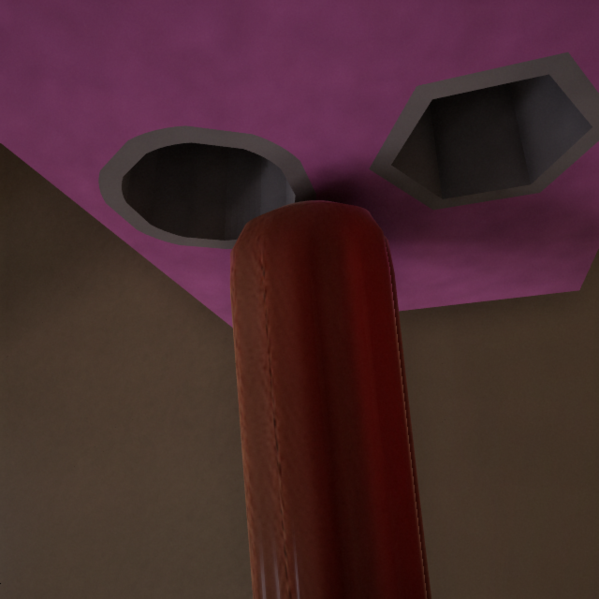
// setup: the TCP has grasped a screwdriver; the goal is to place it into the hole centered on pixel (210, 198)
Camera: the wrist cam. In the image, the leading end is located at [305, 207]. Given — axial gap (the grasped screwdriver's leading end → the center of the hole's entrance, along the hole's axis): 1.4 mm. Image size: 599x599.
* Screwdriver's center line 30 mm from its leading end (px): [332, 483]
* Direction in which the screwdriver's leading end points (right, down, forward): [-0.09, -0.99, 0.12]
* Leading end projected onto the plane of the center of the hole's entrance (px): [305, 196]
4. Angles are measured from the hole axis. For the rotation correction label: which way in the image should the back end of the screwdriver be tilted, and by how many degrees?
Left, 6.0°
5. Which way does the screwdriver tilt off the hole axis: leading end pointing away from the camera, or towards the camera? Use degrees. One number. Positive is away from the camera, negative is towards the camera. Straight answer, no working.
-15.1
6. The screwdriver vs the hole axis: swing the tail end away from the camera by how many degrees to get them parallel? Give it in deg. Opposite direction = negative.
-15.1
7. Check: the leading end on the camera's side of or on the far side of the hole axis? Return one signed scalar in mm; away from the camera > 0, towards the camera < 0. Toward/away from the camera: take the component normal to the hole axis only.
-1
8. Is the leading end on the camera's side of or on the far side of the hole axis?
Camera's side
